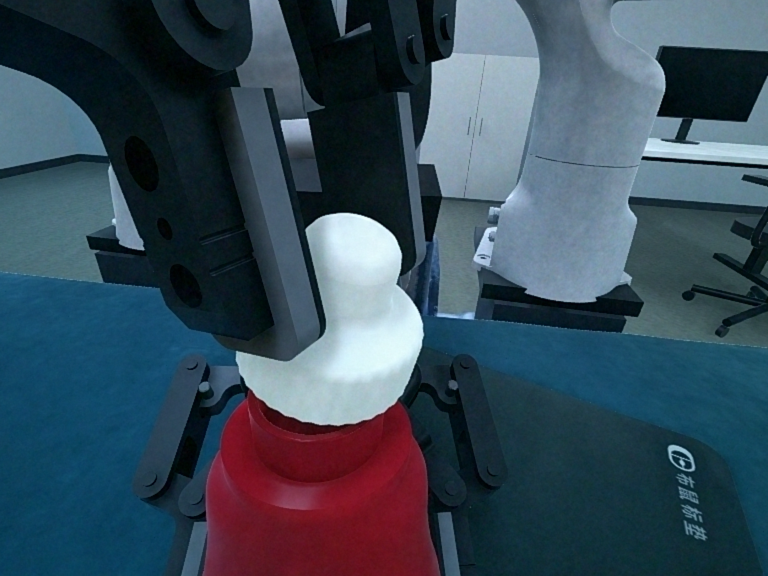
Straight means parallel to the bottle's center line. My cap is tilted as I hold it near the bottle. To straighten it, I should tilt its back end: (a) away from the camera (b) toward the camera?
a

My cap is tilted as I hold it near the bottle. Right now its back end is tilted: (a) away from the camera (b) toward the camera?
b

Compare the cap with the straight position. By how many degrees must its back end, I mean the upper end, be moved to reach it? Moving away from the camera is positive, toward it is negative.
+8.6°

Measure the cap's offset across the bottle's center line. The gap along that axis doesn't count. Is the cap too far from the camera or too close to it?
Too far from the camera, by 4 mm.

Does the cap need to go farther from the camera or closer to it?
Closer to the camera, by 4 mm.

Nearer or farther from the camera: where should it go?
nearer

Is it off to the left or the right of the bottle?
right

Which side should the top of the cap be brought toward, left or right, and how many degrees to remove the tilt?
Left, 10.5°

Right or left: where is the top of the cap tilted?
right

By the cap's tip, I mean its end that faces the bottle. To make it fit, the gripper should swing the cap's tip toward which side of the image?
Right
